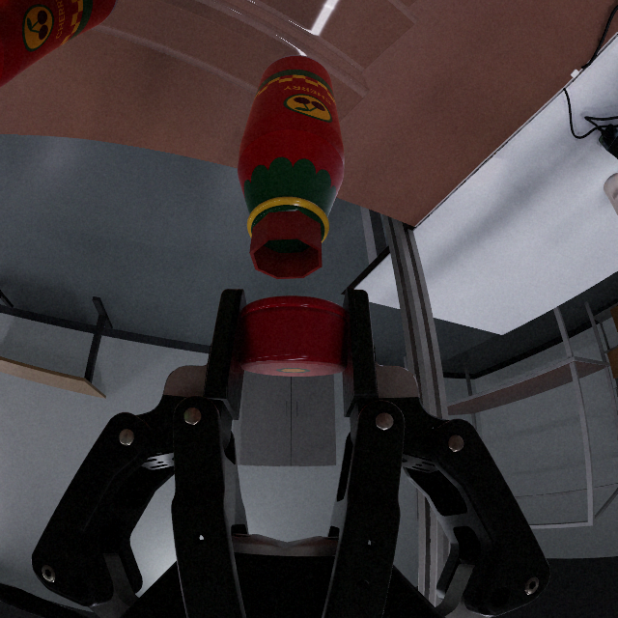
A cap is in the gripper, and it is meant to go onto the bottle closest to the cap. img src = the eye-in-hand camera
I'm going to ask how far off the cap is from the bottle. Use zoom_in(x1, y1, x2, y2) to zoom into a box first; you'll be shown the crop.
zoom_in(190, 80, 480, 370)
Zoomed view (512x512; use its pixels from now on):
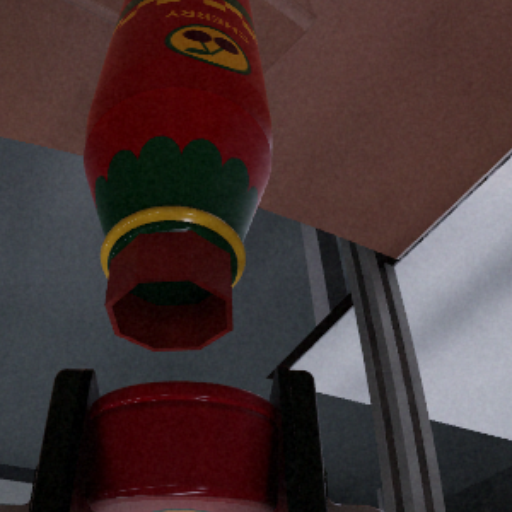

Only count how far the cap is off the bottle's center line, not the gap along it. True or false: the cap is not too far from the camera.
True

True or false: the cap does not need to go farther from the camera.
False

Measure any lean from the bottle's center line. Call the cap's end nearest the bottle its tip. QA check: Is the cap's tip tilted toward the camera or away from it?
The tip is tilted 7.9° toward the camera.

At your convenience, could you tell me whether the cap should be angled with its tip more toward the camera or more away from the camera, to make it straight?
Away

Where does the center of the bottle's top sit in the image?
(170, 317)

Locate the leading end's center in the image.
(183, 414)

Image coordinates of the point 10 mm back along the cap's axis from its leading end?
(182, 465)

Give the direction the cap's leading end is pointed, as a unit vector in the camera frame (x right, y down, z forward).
[0.00, -0.94, 0.33]

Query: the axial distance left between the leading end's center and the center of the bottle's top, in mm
28.7

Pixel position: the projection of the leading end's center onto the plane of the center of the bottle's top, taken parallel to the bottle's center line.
(185, 294)

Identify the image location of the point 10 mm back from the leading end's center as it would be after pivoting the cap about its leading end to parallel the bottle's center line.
(183, 463)
